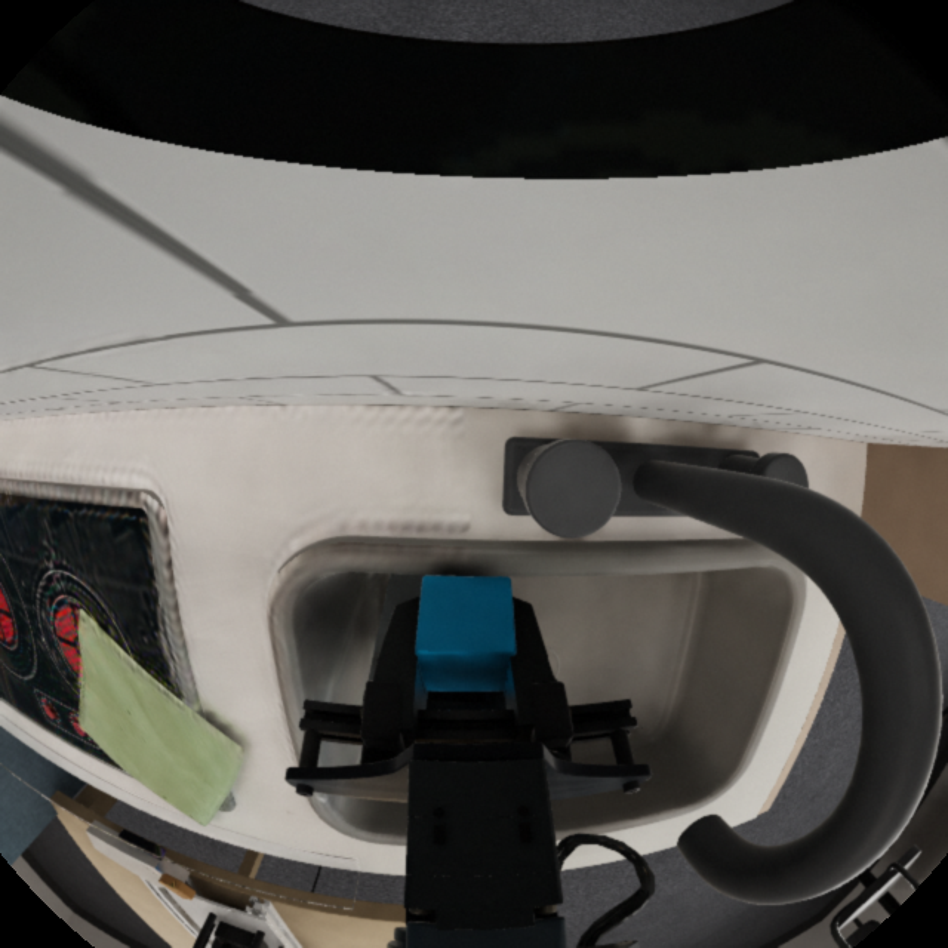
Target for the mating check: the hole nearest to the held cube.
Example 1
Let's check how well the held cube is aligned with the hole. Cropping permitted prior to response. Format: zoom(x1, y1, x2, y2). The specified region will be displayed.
zoom(360, 540, 600, 780)
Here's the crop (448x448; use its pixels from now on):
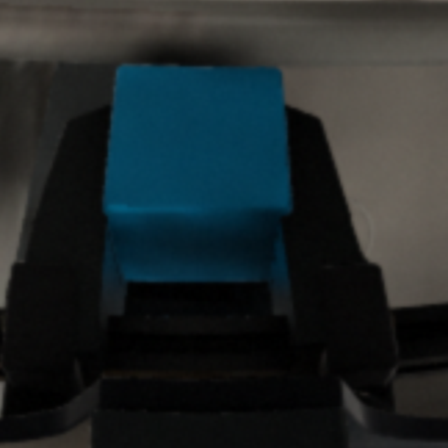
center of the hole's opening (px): [158, 227]
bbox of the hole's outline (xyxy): [65, 155, 243, 304]
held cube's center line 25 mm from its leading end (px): [200, 149]
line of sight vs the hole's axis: 32°
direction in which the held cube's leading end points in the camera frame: [-0.06, 0.79, 0.61]
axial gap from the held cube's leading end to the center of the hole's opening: 6.4 mm
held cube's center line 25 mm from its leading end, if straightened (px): [202, 137]
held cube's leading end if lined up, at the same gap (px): [159, 210]
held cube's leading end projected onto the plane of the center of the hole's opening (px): [192, 231]

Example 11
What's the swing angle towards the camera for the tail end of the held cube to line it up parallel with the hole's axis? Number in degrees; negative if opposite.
-6

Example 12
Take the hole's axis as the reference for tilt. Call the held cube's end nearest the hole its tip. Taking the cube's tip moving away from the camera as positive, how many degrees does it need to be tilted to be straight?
-6°

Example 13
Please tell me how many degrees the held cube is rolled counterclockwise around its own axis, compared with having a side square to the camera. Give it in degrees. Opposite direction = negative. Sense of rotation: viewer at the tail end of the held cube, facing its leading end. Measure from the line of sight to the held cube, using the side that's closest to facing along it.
4

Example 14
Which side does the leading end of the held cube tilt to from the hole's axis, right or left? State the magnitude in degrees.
right, 1°
